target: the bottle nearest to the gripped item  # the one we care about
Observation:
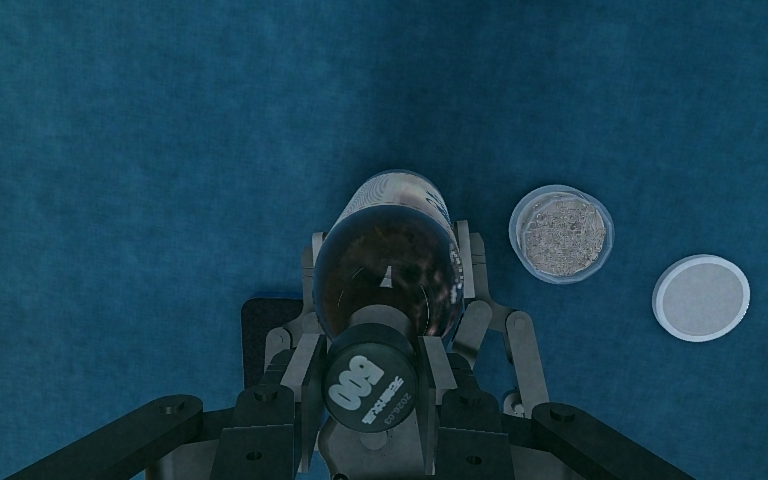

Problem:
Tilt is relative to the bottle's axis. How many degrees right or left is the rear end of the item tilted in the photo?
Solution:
3° right.
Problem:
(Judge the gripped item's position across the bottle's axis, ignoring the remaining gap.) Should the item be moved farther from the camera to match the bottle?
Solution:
No
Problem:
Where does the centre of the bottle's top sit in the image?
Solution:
[379, 339]
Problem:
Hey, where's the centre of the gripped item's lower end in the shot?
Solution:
[371, 365]
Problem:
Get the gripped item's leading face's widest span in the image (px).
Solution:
91
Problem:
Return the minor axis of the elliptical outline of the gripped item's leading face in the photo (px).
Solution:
84
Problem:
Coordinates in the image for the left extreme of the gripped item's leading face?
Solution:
[326, 359]
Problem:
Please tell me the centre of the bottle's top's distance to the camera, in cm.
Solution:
17.0 cm
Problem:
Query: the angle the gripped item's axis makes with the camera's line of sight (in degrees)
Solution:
25
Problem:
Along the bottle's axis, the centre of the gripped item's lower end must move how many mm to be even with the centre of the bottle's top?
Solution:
8.3 mm
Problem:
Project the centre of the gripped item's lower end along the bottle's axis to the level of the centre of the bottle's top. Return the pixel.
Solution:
[373, 353]
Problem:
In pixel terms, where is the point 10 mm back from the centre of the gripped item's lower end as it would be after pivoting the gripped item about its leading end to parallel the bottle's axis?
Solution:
[368, 382]
